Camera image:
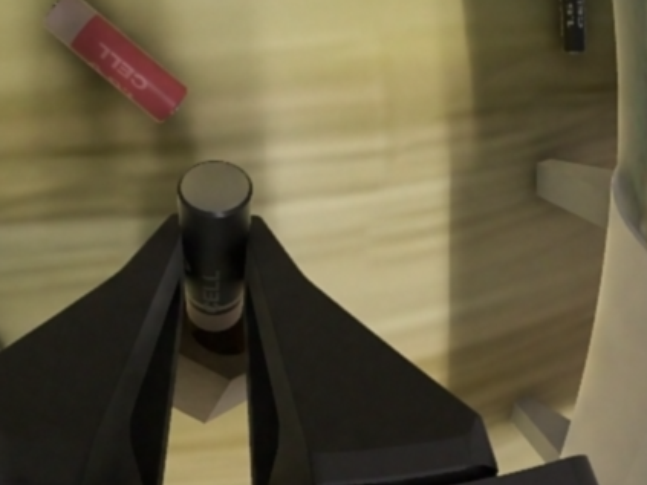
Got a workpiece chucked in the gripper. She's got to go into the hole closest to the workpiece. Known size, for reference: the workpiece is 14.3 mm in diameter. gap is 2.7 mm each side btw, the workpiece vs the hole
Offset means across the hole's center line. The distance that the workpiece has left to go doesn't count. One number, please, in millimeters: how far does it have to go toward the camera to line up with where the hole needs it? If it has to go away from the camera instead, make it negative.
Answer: +1.9 mm
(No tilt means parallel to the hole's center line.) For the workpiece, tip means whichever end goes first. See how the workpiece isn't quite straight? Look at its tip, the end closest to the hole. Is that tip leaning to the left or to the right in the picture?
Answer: Right
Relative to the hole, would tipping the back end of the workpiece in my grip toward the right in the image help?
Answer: Yes
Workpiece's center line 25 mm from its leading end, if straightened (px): [236, 254]
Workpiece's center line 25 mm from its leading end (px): [214, 259]
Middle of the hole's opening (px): [224, 322]
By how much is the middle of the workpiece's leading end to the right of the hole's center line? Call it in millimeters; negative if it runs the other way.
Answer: -3.8
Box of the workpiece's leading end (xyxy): [188, 287, 241, 333]
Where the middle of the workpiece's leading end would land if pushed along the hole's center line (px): [213, 311]
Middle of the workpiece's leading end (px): [214, 309]
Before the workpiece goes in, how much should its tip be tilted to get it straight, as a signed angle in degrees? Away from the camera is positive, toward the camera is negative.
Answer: -7.6°
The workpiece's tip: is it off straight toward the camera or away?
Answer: Away, by 7.6°.
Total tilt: 12.2 degrees
